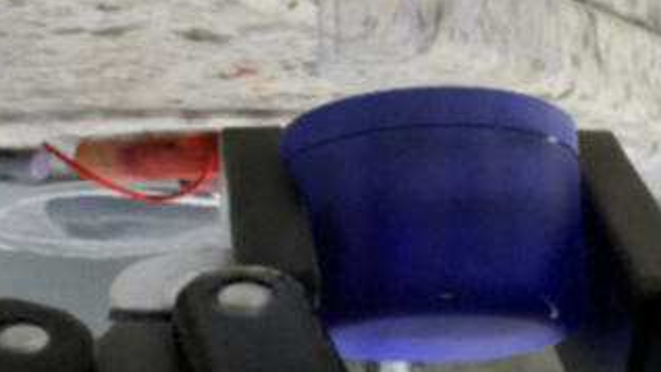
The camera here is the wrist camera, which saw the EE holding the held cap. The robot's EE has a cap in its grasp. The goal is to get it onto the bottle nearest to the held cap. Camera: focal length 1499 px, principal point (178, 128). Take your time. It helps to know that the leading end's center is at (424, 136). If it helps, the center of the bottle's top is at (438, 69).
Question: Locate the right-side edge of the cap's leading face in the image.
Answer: (575, 129)
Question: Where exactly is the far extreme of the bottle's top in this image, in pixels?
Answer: (437, 93)
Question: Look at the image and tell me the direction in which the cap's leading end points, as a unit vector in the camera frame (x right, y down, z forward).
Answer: [0.00, -0.95, 0.33]
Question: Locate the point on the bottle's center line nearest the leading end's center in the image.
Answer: (438, 128)
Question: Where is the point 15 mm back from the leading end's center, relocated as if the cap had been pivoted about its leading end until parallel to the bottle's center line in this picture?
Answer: (425, 277)
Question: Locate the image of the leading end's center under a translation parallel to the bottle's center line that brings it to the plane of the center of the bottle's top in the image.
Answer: (424, 78)
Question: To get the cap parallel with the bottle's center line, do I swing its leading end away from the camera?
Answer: no
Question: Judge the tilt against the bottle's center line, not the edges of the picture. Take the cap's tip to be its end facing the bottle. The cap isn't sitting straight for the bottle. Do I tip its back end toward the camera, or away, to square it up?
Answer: Away
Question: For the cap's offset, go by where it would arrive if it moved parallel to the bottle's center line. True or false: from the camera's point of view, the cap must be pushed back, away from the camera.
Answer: False
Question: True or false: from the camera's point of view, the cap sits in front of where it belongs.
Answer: False
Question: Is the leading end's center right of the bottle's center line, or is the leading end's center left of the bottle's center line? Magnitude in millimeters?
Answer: 1 mm left
